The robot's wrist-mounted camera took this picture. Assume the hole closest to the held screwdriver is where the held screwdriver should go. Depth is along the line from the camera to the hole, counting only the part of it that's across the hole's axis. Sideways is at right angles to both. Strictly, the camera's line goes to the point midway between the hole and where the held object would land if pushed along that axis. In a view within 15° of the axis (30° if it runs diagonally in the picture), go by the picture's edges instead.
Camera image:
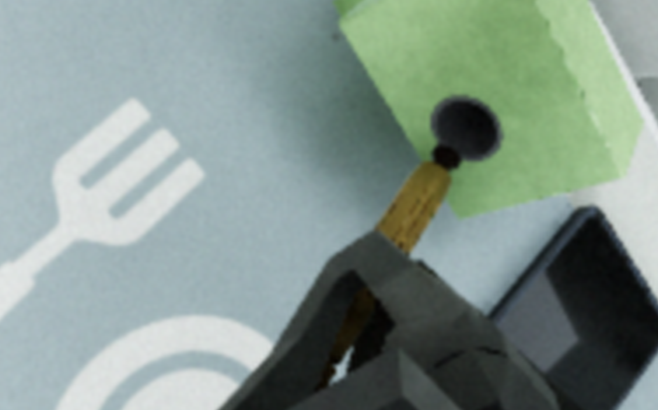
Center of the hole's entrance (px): [466, 129]
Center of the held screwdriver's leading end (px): [448, 154]
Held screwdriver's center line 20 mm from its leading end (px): [410, 212]
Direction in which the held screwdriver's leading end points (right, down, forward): [0.49, -0.75, 0.45]
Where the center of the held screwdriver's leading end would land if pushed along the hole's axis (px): [449, 152]
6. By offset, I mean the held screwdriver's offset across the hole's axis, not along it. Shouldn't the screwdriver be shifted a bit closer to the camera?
Yes
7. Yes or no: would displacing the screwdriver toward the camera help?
Yes
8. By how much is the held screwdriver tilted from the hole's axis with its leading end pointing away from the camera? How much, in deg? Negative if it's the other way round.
-18
